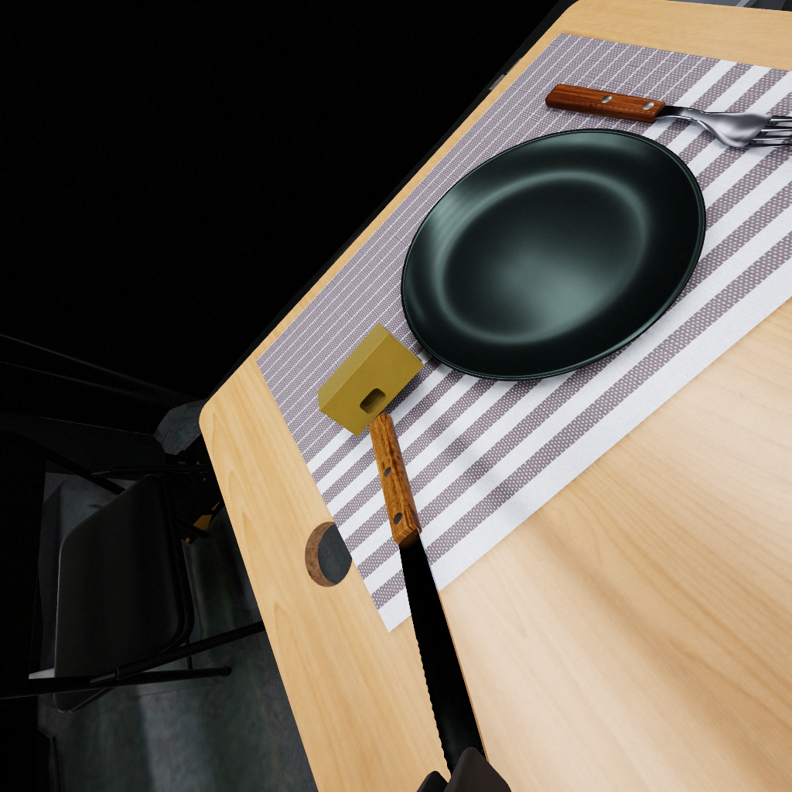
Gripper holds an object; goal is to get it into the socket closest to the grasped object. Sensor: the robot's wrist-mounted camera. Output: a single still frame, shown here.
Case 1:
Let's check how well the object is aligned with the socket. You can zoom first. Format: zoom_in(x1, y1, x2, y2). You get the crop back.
zoom_in(310, 370, 430, 490)
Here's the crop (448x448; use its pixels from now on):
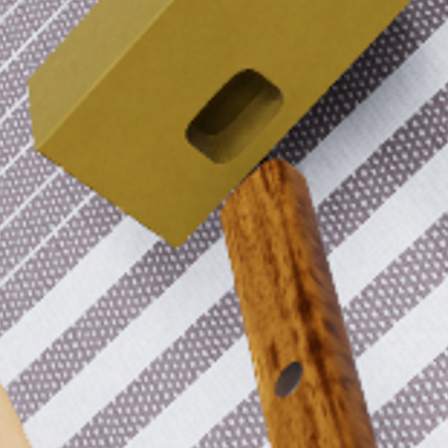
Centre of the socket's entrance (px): (234, 116)
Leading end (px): (260, 188)
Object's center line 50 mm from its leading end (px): (306, 364)
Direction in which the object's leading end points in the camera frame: [-0.18, -0.49, 0.86]
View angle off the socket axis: 25.7°
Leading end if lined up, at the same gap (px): (252, 157)
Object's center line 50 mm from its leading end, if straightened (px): (321, 334)
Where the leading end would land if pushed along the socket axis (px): (243, 146)
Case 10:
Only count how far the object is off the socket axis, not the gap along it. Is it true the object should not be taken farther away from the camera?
Yes
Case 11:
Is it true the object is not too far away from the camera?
No
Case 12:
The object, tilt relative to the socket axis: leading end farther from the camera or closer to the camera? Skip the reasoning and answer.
Closer
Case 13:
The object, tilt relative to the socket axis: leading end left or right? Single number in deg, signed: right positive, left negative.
4.5
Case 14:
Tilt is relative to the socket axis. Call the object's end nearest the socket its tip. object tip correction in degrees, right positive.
-4.5
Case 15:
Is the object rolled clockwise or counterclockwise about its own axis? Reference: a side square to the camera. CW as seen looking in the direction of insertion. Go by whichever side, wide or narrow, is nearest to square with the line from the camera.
Counterclockwise
